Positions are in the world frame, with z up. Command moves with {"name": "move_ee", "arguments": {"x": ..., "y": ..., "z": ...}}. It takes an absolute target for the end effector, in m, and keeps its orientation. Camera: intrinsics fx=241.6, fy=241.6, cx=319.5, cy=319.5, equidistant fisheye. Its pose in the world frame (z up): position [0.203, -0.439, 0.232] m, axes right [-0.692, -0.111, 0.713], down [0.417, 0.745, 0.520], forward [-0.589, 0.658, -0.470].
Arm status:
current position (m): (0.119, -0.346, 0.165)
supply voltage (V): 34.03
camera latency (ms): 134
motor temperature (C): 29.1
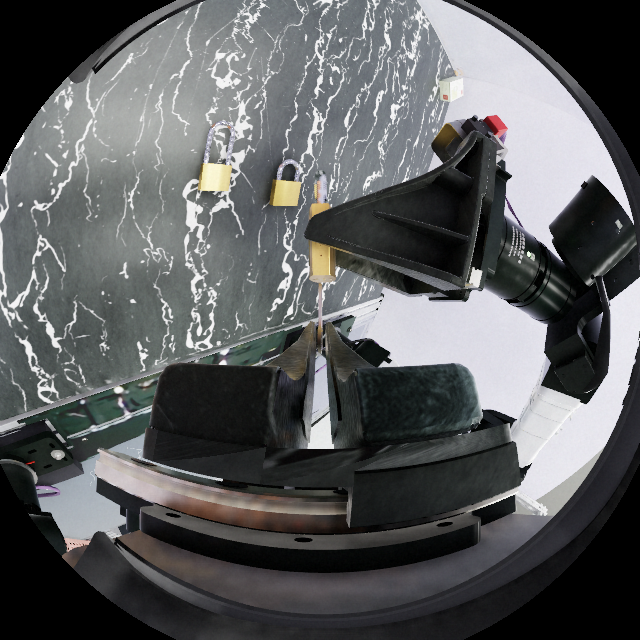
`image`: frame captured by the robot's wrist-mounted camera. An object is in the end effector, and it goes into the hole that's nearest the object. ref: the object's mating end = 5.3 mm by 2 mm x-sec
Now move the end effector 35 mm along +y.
{"name": "move_ee", "arguments": {"x": 0.119, "y": -0.311, "z": 0.165}}
